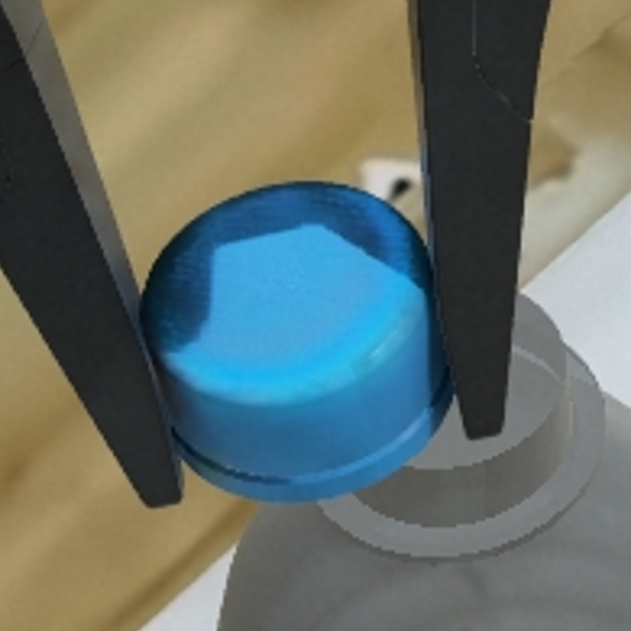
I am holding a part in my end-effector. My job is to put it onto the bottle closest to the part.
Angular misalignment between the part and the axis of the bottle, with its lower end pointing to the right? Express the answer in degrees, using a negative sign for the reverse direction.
1

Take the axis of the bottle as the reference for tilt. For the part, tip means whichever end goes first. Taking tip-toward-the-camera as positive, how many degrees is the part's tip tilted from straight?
3 degrees

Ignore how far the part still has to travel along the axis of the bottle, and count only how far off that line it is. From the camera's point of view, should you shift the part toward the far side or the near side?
The far side

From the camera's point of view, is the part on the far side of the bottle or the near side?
The near side

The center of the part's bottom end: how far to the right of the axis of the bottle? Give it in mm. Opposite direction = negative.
-14.5
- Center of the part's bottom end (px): (309, 385)
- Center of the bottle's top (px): (445, 370)
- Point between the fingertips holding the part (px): (343, 459)
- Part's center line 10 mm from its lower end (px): (291, 323)
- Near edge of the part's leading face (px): (333, 498)
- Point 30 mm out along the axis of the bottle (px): (406, 188)
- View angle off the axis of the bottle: 39°
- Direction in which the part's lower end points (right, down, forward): [0.20, 0.71, 0.67]
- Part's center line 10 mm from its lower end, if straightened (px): (294, 326)
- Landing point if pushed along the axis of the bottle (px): (315, 409)
